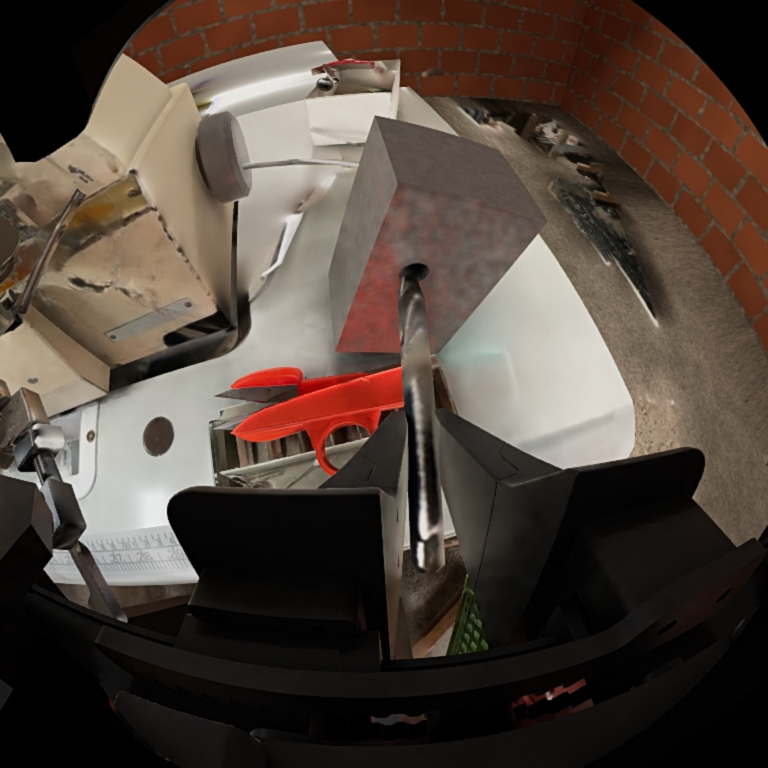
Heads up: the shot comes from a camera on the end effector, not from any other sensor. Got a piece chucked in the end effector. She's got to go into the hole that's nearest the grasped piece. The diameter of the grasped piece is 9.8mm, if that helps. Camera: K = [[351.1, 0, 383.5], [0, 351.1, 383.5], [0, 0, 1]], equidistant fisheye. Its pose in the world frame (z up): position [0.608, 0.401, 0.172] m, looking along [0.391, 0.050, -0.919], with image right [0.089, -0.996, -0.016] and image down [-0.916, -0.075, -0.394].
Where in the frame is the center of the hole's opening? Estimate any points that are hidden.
(415, 273)

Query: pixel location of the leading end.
(409, 279)

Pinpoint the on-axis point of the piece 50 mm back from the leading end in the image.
(419, 406)

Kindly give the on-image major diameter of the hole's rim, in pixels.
29 px

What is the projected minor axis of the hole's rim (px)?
18 px

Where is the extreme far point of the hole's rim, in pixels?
(417, 281)

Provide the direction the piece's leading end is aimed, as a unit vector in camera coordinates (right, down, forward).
[-0.03, -0.93, 0.36]

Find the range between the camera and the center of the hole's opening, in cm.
13.6 cm

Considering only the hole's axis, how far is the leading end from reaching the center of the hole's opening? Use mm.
2 mm

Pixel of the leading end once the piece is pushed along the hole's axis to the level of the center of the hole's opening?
(408, 274)

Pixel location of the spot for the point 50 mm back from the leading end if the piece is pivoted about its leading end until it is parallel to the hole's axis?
(437, 403)

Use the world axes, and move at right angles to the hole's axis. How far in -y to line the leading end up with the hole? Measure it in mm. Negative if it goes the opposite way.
3

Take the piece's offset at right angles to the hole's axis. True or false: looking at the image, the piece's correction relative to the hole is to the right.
True

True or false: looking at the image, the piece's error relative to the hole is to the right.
False

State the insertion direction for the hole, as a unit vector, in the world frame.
[0.97, 0.23, 0.00]

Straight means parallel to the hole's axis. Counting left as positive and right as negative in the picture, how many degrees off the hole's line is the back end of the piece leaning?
7°
